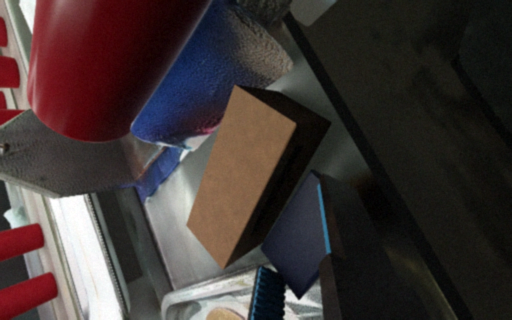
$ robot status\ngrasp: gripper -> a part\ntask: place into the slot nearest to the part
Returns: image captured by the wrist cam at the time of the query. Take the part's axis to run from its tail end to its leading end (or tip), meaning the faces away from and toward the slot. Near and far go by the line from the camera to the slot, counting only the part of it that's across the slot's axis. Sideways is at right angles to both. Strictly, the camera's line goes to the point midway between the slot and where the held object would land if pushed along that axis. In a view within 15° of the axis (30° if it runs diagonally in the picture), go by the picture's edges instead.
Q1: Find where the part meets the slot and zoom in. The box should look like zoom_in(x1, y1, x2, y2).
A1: zoom_in(180, 80, 400, 300)
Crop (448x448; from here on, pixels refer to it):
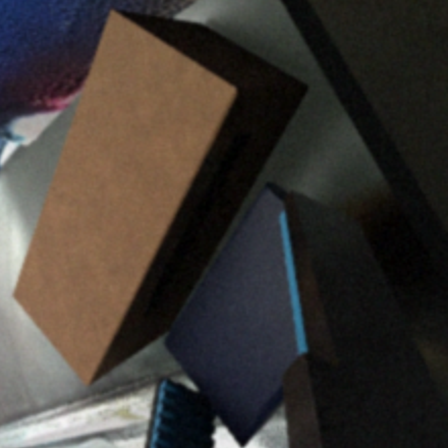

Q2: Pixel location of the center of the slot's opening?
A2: [188, 236]

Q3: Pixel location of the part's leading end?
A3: [210, 270]

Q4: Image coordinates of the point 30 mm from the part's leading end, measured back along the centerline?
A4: [289, 358]

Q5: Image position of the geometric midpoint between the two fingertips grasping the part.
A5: [243, 316]

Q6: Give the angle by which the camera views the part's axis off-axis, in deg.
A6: 71°

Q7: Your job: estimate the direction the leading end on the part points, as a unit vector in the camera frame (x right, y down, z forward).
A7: [-0.59, -0.61, 0.53]

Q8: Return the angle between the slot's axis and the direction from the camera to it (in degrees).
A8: 72°

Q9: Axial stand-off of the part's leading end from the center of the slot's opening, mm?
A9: 8.7 mm

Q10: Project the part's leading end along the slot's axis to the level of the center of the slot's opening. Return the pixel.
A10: [187, 250]

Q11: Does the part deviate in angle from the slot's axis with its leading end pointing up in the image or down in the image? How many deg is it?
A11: Up, 6°

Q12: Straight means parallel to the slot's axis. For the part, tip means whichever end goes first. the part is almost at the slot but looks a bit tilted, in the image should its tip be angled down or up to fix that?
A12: its tip should be angled down.

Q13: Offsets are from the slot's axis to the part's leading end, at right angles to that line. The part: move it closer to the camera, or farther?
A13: Closer

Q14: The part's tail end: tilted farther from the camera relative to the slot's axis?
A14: No

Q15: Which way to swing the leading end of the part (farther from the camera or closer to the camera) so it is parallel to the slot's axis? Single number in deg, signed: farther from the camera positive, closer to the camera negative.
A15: -5
